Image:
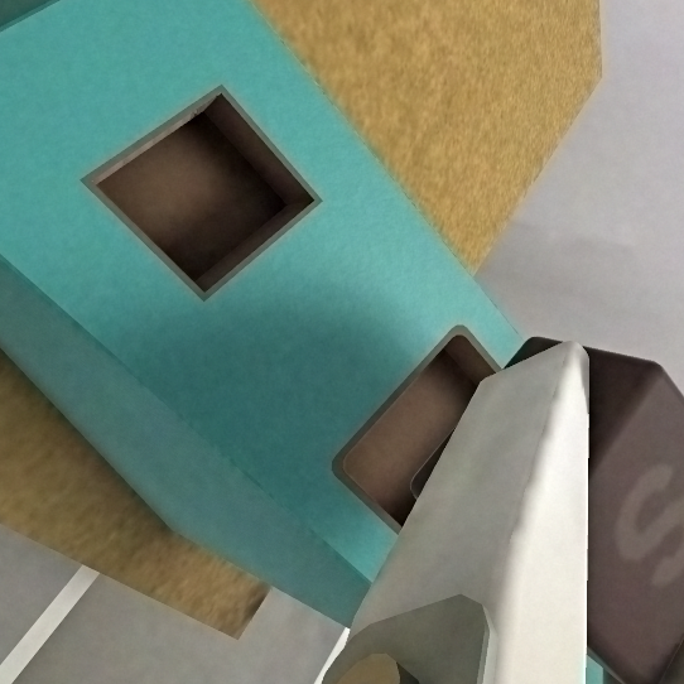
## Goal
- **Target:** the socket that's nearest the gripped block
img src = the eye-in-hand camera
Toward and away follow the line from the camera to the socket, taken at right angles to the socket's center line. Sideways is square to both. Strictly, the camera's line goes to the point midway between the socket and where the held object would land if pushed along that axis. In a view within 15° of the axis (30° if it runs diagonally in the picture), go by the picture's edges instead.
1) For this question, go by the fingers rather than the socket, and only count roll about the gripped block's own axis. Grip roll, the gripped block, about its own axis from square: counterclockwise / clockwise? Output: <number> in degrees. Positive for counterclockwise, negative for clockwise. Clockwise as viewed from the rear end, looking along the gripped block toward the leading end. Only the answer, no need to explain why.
1
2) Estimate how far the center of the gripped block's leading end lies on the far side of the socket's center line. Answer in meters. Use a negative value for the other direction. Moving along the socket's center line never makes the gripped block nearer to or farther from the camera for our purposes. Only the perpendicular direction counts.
-0.0027
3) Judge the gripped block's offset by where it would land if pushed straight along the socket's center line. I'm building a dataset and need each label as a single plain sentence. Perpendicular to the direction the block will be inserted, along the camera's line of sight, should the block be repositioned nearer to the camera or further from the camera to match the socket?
It should be repositioned further from the camera.
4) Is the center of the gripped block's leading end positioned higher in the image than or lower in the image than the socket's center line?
Higher
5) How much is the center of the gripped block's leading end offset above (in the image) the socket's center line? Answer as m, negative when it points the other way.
0.0034
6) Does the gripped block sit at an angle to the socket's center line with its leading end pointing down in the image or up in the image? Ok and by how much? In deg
1° up
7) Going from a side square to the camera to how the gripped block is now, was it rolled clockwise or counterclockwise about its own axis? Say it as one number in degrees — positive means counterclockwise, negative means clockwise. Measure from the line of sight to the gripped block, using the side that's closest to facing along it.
-16
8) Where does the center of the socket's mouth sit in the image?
[453, 448]
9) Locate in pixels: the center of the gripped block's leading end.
[524, 462]
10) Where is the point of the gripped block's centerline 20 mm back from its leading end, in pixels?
[600, 501]
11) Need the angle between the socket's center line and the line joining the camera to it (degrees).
32
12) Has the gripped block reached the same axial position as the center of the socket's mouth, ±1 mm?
No
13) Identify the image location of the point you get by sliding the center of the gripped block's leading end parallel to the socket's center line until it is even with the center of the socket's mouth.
[451, 427]
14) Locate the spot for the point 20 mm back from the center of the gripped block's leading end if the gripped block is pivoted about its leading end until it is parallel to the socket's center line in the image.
[600, 499]
